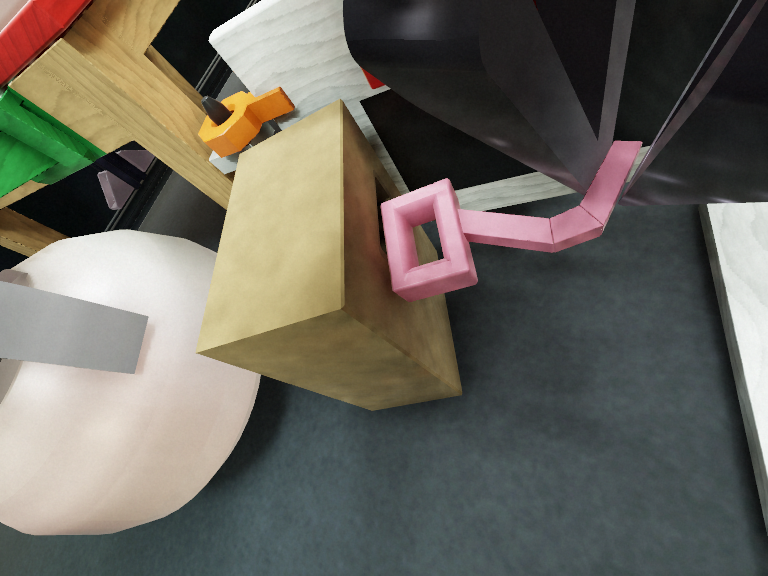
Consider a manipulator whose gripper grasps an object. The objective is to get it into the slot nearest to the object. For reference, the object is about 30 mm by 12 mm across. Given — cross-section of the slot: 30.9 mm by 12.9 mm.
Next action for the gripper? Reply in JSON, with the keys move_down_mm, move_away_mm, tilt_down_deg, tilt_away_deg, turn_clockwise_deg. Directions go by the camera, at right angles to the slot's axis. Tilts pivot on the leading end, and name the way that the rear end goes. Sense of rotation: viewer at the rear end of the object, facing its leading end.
{"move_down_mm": -10.2, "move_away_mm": 10.6, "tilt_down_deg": -1, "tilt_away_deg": 0, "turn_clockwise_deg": 9}
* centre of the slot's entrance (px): (386, 220)
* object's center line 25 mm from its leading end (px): (474, 226)
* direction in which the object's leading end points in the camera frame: [-0.90, 0.26, 0.35]
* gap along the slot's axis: 1.7 mm
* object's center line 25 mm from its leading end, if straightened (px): (473, 224)
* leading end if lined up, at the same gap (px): (390, 218)
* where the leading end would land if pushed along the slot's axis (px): (387, 254)
